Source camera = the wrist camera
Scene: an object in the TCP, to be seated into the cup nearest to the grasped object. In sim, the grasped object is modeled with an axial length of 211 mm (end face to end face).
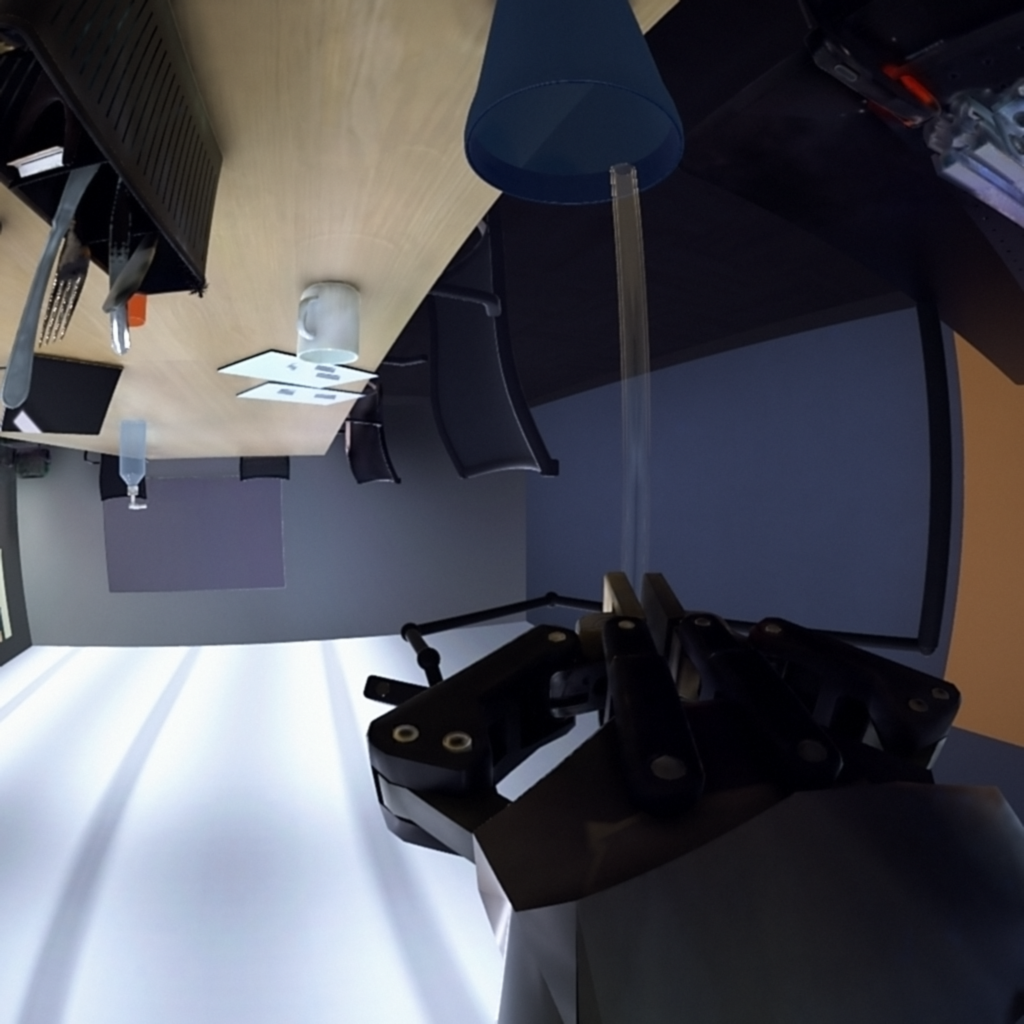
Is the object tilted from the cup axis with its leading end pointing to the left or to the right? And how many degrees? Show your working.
Leading end at (622, 169)
50 mm back along its center line: (631, 286)
If it were straight, that would be at (633, 285)
The difference has a component of 1.4 px to the left
At about 2.87 px/mm, that's 1.4 / 2.87 = 0.5 mm
Its rear end leans asin(0.5 / 50) = 1° that way, so its leading end points to the right
=> 1° right
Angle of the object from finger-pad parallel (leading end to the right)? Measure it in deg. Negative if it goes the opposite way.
0
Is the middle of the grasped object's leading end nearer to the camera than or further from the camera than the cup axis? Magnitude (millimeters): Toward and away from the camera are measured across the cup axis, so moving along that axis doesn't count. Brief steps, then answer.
Leading end at (622, 169), cup at (574, 152)
Gap along the axis ≈ 10.8 mm
Pushed straight in, it lands at (620, 148)
Its miss has a component of 1.7 px nearer to the camera
Scale that way ≈ 1.46 px/mm
Offset = 1.7 / 1.46 = 1.2 mm
=> 1.2 mm nearer
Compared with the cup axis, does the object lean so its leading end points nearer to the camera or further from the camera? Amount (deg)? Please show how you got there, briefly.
Leading end at (622, 169)
50 mm back along its center line: (631, 286)
If it were straight, that would be at (633, 285)
The difference has a component of 0.5 px further from the camera
At about 1.06 px/mm, that's 0.5 / 1.06 = 0.5 mm
Its rear end leans asin(0.5 / 50) = 1° that way, so its leading end points nearer to the camera
=> 1° nearer
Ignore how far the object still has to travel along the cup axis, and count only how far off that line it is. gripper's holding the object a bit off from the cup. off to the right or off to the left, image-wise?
to the right
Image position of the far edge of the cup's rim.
(582, 203)
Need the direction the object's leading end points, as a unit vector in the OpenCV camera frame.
[0.00, -1.00, -0.07]
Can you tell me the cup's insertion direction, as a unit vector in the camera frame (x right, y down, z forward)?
[-0.01, -1.00, -0.06]
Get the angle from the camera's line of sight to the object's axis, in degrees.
55
